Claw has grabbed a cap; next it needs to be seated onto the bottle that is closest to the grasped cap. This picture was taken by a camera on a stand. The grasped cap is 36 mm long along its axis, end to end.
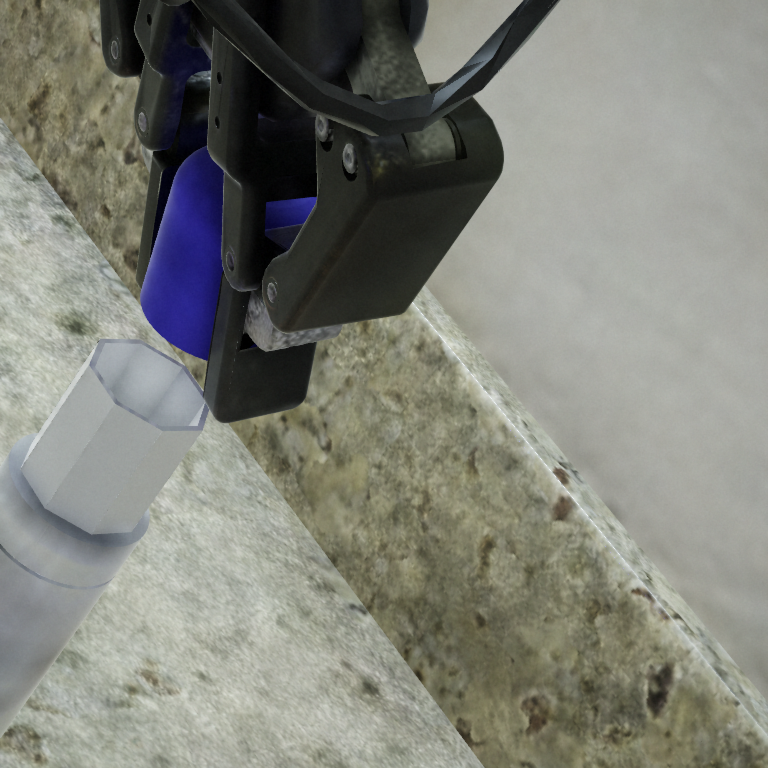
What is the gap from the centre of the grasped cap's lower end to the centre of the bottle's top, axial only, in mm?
21

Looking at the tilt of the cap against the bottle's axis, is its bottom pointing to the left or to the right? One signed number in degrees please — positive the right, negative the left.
+14

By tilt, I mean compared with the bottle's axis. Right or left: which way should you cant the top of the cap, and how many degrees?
Right, 14 degrees

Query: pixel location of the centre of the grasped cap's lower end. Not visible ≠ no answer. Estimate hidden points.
[222, 312]

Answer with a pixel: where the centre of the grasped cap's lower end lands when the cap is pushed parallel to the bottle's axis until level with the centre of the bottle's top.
[174, 383]

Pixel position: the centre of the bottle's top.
[151, 384]

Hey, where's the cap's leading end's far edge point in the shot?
[246, 270]

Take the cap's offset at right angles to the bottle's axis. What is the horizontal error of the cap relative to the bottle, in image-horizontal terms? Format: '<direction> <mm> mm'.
right 4 mm

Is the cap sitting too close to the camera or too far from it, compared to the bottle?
Too far

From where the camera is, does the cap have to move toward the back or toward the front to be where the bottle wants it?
front

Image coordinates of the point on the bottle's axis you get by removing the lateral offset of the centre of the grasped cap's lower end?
[199, 312]

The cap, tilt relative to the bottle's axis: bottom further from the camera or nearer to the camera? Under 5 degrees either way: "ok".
Further

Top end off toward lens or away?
toward

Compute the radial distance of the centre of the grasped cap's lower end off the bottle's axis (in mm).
7
